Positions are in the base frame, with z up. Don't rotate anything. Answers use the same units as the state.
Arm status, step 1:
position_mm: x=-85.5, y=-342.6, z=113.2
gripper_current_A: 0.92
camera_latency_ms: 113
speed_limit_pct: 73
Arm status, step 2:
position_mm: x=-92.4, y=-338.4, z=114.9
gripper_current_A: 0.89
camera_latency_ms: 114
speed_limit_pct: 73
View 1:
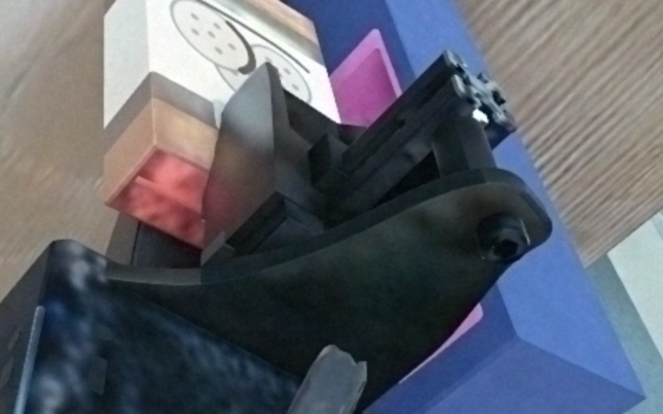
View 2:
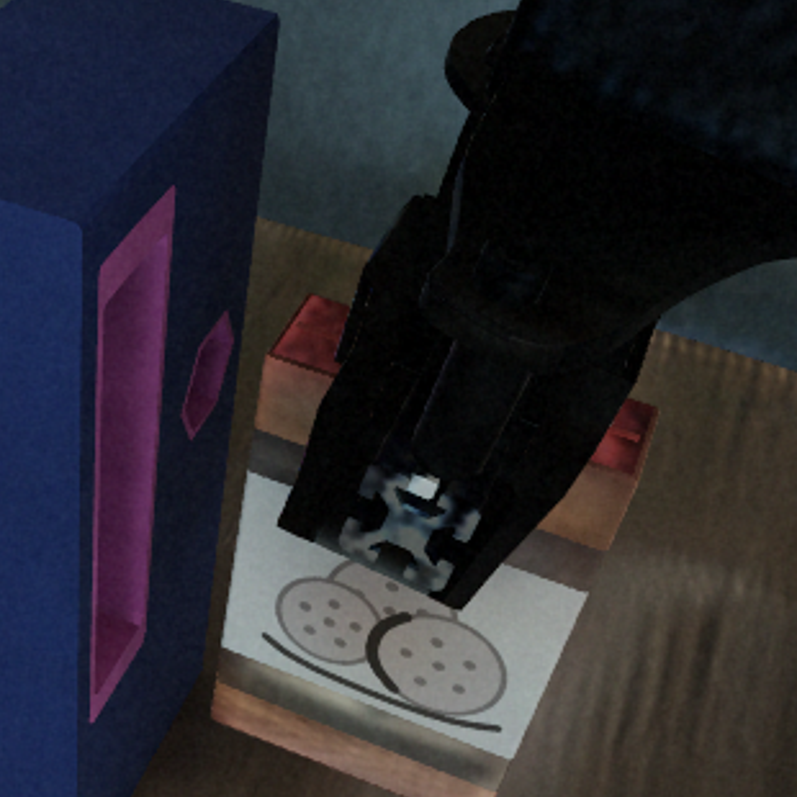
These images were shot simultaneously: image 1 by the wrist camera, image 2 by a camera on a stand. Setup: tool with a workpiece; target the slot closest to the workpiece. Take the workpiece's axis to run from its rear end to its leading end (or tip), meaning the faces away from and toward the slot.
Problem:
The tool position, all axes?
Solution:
x=-92.4, y=-338.4, z=114.9
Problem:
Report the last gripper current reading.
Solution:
0.89 A
